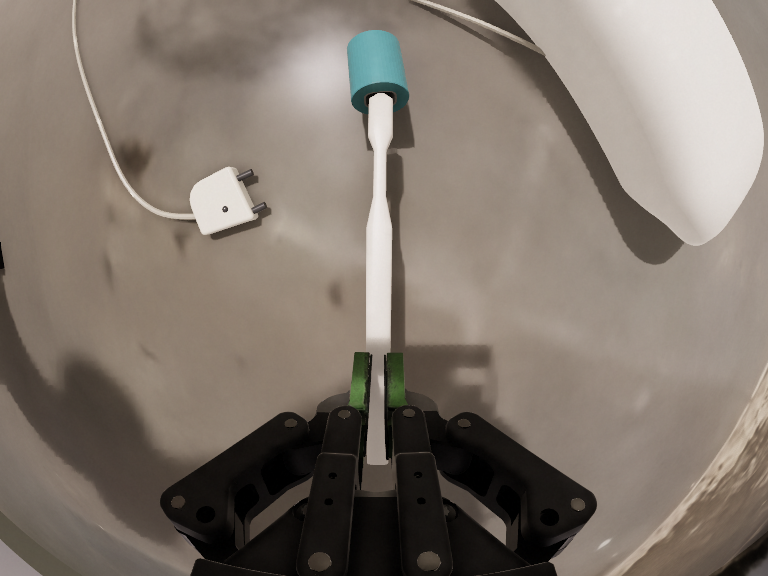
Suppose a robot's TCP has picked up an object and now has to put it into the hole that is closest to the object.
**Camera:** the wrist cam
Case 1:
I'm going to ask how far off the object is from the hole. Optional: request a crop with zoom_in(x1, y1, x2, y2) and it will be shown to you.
zoom_in(310, 60, 420, 170)
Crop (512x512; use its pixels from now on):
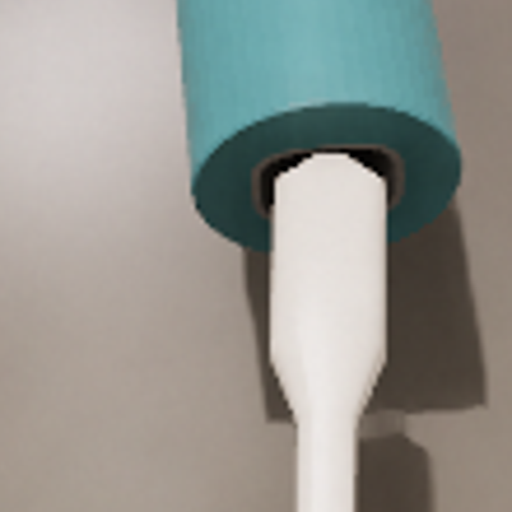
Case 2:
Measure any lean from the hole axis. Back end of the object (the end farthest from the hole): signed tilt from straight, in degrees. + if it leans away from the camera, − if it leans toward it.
7°
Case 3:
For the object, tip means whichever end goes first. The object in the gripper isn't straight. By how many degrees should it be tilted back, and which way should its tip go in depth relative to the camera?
7°, tip away from the camera
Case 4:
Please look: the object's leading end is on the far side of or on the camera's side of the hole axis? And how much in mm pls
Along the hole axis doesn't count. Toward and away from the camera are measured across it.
Camera's side, 7 mm
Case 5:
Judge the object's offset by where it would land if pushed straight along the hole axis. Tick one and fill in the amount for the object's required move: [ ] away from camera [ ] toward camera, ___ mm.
Away from camera, 7 mm
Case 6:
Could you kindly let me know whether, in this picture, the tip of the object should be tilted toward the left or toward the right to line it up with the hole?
The tip should be tilted toward the left.
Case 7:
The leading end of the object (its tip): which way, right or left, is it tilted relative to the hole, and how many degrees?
Right, 7°
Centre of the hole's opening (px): [328, 185]
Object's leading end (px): [330, 161]
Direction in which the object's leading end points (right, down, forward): [0.01, -1.00, -0.04]
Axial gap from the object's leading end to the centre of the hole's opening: 2 mm
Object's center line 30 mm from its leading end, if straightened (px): [360, 389]
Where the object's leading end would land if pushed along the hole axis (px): [328, 148]
